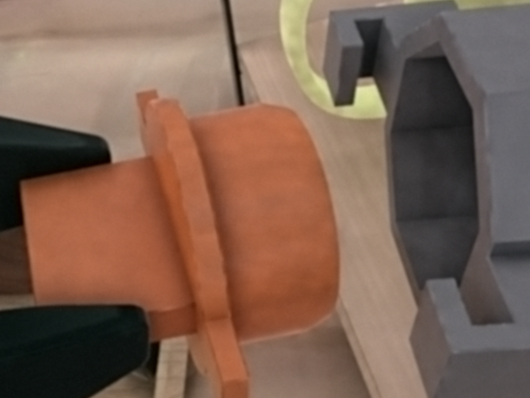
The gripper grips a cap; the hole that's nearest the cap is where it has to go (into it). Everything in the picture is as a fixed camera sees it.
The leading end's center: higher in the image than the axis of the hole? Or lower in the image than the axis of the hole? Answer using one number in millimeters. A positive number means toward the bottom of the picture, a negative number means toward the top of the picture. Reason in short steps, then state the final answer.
Leading end at (302, 213), hole at (428, 174)
Gap along the axis ≈ 20.3 mm
Pushed straight in, it lands at (427, 203)
Its miss has a component of 28.3 px toward the bottom of the picture
Scale that way ≈ 6.12 px/mm
Offset = 28.3 / 6.12 = 4.6 mm
So: +4.6
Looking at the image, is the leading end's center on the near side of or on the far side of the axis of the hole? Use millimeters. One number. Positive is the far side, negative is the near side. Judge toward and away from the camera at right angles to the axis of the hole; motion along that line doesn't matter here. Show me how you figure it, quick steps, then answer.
Leading end at (302, 213), hole at (428, 174)
Gap along the axis ≈ 20.3 mm
Pushed straight in, it lands at (427, 203)
Its miss has a component of 2.6 px to the far side
Scale that way ≈ 2.04 px/mm
Offset = 2.6 / 2.04 = 1.3 mm
So: +1.3
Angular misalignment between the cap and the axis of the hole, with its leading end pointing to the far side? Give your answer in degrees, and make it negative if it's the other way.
+5
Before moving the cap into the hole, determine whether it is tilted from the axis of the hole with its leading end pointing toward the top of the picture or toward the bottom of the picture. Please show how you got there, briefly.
Leading end at (302, 213)
30 mm back along its center line: (126, 248)
If it were straight, that would be at (123, 227)
The difference has a component of 20.6 px toward the bottom of the picture
At about 5.95 px/mm, that's 20.6 / 5.95 = 3.5 mm
Its tail end leans asin(3.5 / 30) = 7° that way, so its leading end points toward the top of the picture
So: Up
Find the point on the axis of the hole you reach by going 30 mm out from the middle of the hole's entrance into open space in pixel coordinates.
(243, 189)
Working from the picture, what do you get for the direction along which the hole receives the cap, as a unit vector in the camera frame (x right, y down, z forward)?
[0.99, -0.08, -0.08]
